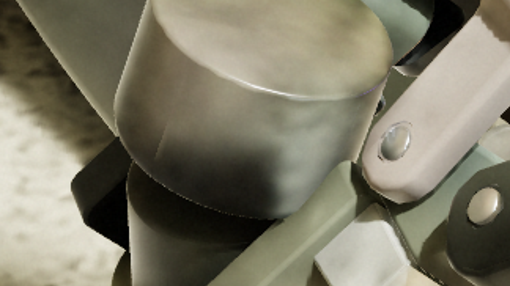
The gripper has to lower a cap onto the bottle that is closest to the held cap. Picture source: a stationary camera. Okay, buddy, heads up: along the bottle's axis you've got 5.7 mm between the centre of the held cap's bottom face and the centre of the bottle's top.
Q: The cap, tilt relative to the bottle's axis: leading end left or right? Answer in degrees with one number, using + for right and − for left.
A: -18

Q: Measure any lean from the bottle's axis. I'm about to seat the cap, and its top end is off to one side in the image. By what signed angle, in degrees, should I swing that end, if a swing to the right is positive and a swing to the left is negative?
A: -18°

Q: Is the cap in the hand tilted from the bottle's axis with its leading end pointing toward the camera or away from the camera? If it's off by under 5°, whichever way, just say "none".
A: Toward

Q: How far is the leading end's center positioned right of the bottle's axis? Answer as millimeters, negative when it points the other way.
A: +0.5
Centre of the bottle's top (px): [226, 177]
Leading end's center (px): [229, 146]
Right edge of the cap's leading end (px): [346, 172]
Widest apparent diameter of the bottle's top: 201 px
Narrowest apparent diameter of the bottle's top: 134 px
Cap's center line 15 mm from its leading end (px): [264, 47]
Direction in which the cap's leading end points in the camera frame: [-0.29, 0.78, 0.55]
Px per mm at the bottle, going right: 8.1
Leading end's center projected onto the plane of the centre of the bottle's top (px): [230, 180]
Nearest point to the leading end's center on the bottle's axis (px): [225, 143]
